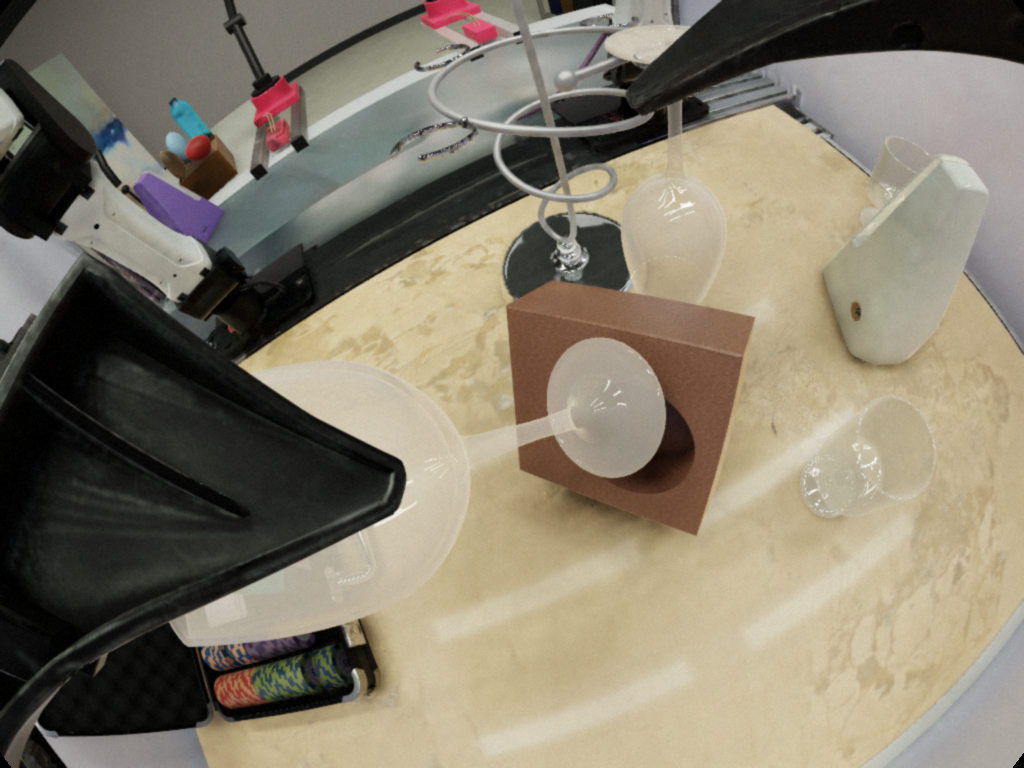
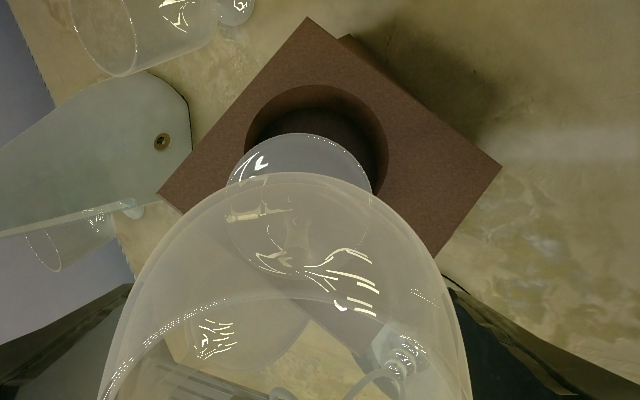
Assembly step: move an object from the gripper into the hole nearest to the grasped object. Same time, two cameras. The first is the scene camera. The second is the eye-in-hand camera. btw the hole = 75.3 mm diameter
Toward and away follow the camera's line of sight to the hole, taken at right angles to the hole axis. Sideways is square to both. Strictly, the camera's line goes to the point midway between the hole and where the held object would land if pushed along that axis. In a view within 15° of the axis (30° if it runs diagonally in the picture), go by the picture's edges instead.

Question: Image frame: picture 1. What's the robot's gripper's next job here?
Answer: Tilt the object's rear end 17° right and 10° away from the camera, pivoting on its leading end. Shift the object 23 mm right and 22 mm away from the camera. Then slide it straight in.

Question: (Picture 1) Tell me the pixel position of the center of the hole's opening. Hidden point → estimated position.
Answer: [630, 442]

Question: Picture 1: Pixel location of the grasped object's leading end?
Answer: [603, 408]

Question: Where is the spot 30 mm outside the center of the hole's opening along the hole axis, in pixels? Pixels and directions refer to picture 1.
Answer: [608, 474]

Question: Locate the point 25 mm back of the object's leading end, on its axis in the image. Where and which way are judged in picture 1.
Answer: [573, 418]

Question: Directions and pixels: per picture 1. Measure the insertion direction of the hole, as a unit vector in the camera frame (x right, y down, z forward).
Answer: [0.57, -0.45, 0.68]

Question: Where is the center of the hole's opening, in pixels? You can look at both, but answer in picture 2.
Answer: [316, 154]

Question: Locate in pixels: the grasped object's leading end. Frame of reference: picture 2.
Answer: [298, 207]

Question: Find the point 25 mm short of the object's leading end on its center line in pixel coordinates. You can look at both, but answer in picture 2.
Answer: [298, 219]

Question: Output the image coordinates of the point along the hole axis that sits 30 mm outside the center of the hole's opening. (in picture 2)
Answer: [319, 140]

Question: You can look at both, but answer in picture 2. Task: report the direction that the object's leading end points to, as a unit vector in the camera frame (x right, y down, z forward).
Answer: [-0.02, -0.21, 0.98]

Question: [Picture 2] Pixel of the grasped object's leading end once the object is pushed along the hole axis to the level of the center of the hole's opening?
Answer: [298, 211]

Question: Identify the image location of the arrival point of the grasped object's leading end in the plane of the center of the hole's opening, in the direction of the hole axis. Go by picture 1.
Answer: [616, 393]
